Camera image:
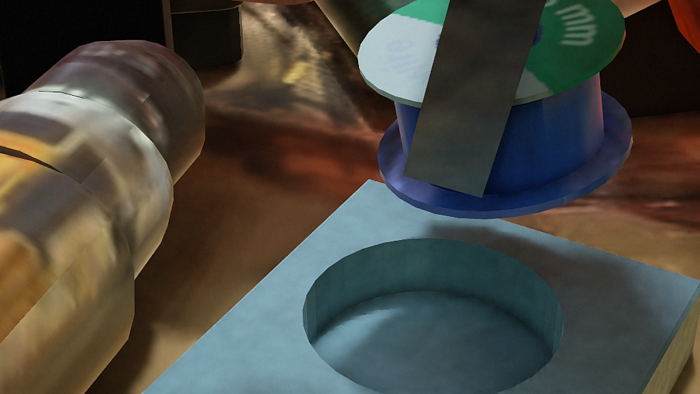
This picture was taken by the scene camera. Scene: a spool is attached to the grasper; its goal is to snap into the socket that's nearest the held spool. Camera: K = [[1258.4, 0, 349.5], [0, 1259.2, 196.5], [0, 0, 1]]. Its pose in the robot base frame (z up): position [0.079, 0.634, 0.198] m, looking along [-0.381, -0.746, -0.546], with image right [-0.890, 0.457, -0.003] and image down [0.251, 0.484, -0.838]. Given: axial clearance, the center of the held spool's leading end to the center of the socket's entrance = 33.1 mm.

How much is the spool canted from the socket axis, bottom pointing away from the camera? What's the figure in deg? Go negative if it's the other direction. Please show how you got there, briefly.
Bottom at (503, 145)
10 mm back along its center line: (498, 107)
If it were straight, that would be at (506, 106)
The difference has a component of 0.5 px nearer to the camera
At about 2.21 px/mm, that's 0.5 / 2.21 = 0.2 mm
Its tail end leans asin(0.2 / 10) = 1° that way, so its bottom points further from the camera
Final answer: 1
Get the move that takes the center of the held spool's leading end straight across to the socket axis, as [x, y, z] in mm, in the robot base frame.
[22.1, 8.7, 0.0]
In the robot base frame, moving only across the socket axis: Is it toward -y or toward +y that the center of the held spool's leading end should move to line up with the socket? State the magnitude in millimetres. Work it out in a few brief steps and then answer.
Move to the right ≈ -13.6 mm, along [-0.83, 0.55, 0.00]
Move further from the camera ≈ -19.4 mm, along [-0.55, -0.83, 0.00]
y: -13.6 × 0.55 + -19.4 × -0.83 = 8.6 mm
Final answer: +y, 8.6 mm
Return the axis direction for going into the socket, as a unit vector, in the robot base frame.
[0.00, 0.00, -1.00]
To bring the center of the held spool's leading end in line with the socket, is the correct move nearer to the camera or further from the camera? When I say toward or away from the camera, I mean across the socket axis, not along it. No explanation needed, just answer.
Nearer
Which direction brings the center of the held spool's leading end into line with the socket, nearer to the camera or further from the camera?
Nearer
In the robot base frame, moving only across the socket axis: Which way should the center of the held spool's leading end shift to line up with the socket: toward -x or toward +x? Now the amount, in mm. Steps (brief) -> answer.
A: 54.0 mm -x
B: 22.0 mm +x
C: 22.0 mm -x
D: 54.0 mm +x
Move to the right ≈ -13.6 mm, along [-0.83, 0.55, 0.00]
Move further from the camera ≈ -19.4 mm, along [-0.55, -0.83, 0.00]
x: -13.6 × -0.83 + -19.4 × -0.55 = 22.0 mm
Final answer: B
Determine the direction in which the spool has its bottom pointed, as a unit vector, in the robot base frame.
[-0.16, 0.08, -0.98]
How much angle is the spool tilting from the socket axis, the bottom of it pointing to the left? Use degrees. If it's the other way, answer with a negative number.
-10
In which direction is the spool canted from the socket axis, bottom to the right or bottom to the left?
Right
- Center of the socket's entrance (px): (432, 312)
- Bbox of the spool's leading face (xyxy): [378, 83, 631, 218]
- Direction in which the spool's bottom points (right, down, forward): [0.18, 0.82, 0.54]
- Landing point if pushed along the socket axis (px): (494, 265)
